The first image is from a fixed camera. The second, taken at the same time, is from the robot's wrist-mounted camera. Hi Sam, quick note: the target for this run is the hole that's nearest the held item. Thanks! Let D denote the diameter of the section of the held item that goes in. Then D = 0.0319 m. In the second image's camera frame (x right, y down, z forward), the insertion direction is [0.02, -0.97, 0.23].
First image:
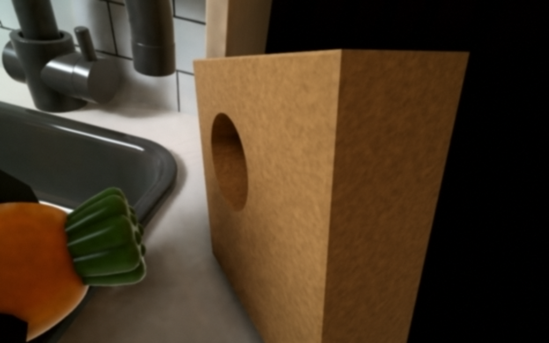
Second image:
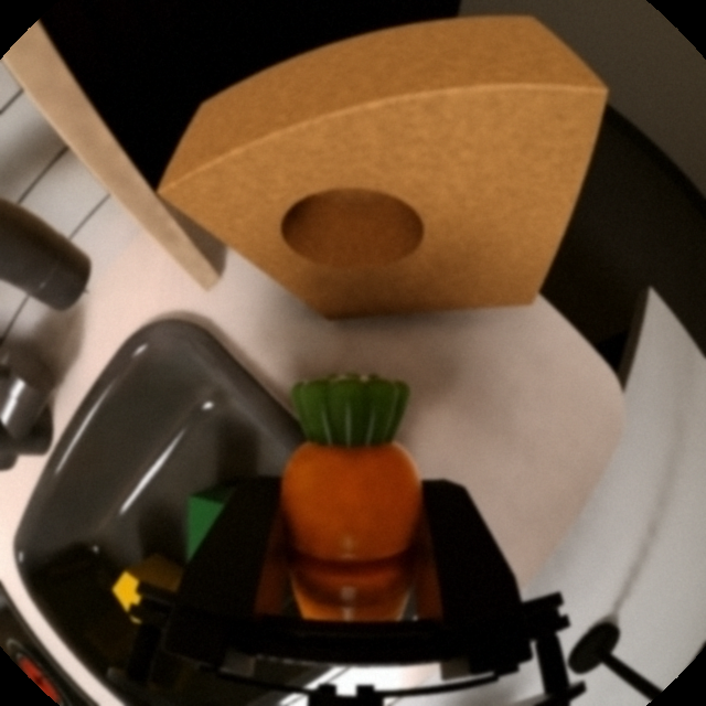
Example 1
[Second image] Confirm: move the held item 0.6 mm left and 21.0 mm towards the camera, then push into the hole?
Not yet. Swing the held item's back end 4 deg towards the camera, pivoting on its leading end. Then make that move, and guide it straight in.

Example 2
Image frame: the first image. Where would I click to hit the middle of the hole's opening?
(227, 163)

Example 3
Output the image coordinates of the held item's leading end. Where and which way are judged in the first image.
(143, 228)

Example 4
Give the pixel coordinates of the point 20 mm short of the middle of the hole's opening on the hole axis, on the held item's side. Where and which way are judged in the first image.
(163, 174)

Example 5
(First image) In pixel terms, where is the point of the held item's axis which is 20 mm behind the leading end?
(72, 251)

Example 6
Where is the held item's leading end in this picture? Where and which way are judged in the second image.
(350, 371)

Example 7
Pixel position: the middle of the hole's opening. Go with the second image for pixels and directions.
(352, 235)

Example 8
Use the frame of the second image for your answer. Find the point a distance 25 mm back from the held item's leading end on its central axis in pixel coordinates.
(351, 465)

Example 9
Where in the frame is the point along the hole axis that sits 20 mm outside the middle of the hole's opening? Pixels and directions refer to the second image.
(349, 316)

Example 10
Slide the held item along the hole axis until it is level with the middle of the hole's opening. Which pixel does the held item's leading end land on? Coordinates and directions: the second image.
(353, 276)

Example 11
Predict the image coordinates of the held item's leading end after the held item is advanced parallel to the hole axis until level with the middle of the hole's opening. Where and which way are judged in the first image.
(224, 208)
